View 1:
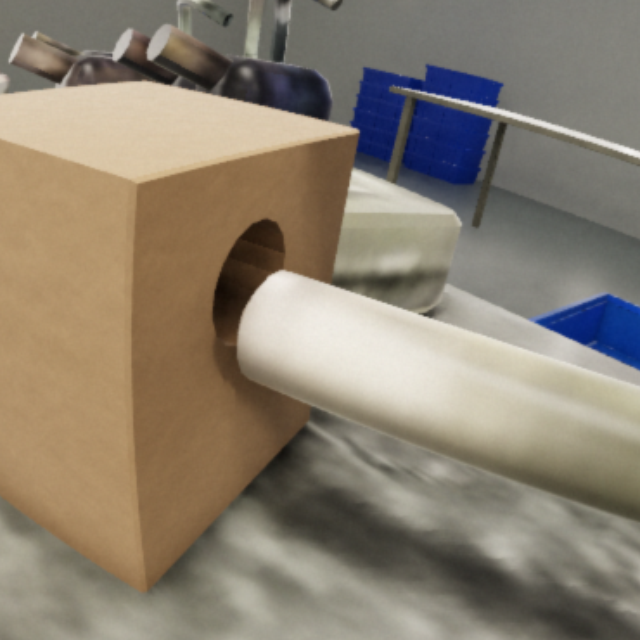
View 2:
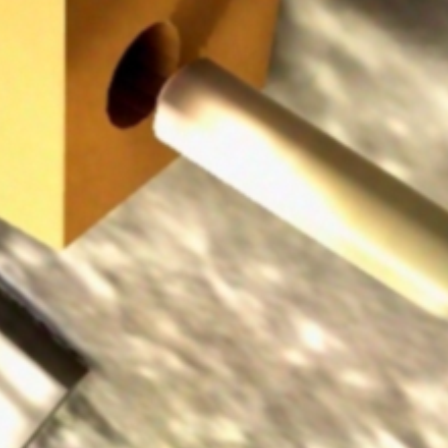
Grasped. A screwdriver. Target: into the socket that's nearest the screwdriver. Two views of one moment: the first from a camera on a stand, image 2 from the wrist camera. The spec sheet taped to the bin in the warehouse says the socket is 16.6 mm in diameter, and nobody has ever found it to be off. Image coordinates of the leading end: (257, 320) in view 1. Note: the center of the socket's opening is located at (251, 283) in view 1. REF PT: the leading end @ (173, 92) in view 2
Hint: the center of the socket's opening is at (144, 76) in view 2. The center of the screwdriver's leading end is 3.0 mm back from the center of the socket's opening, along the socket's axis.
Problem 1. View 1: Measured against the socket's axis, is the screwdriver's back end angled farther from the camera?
no

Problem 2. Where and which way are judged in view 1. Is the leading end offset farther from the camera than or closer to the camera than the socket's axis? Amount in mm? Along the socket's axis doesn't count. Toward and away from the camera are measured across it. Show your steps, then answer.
View 1: leading end at (257, 320), socket at (251, 283)
View 2: leading end at (173, 92), socket at (144, 76)
Let g be the gap along the axis, d the offset away from view 1's camera, and s the offset downward in view 1
s ≈ 4.0 mm
In view 1 it looks 2.2 mm out along the axis: 0.89 g + 0.45 d - 0.01 s = 2.2
In view 2 it looks 0.0 mm across the axis (down is positive): -0.97 d - 0.24 s = 0.0
Solving: g = 3.0 mm, d = -1.0 mm
So: 1.0 mm closer
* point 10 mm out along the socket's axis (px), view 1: (320, 308)
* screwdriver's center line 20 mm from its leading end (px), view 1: (406, 375)
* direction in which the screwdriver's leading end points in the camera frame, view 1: [-0.92, -0.30, 0.24]
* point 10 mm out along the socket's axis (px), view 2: (204, 109)
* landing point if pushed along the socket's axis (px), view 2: (156, 82)
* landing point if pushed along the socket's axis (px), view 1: (236, 312)

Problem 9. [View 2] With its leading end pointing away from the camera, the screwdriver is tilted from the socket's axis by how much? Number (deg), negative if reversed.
0
